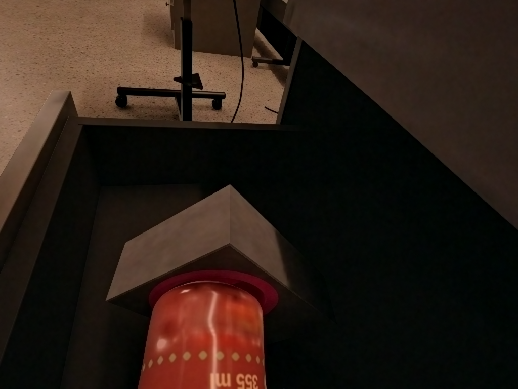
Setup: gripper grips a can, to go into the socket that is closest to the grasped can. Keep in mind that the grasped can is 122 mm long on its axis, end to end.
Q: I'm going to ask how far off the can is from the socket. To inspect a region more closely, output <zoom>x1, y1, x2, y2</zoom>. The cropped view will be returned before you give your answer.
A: <zoom>140, 149, 380, 389</zoom>
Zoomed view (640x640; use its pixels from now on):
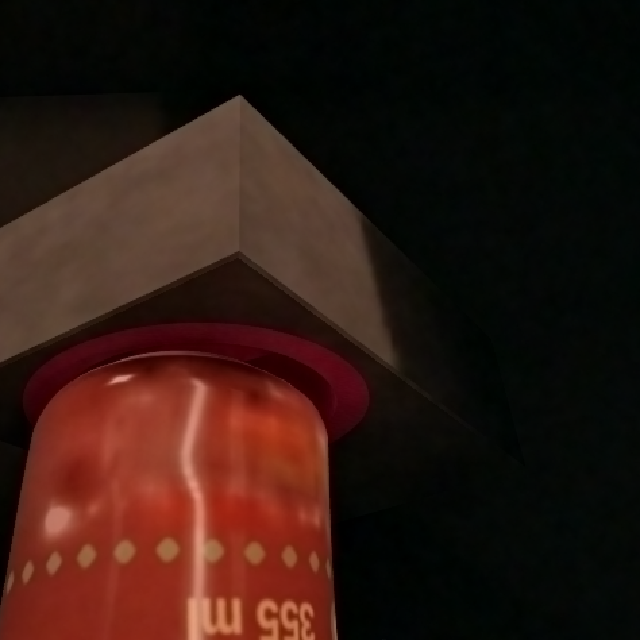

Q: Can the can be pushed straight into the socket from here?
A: Not yet. Shift the can 4 mm right and 6 mm away from the camera. Then slide it straight in.
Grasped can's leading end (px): (187, 399)
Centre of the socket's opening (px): (202, 409)
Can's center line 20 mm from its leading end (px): (182, 488)
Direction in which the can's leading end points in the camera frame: [-0.07, -0.70, 0.71]
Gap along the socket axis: 0 mm
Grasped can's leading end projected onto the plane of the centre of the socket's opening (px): (187, 399)
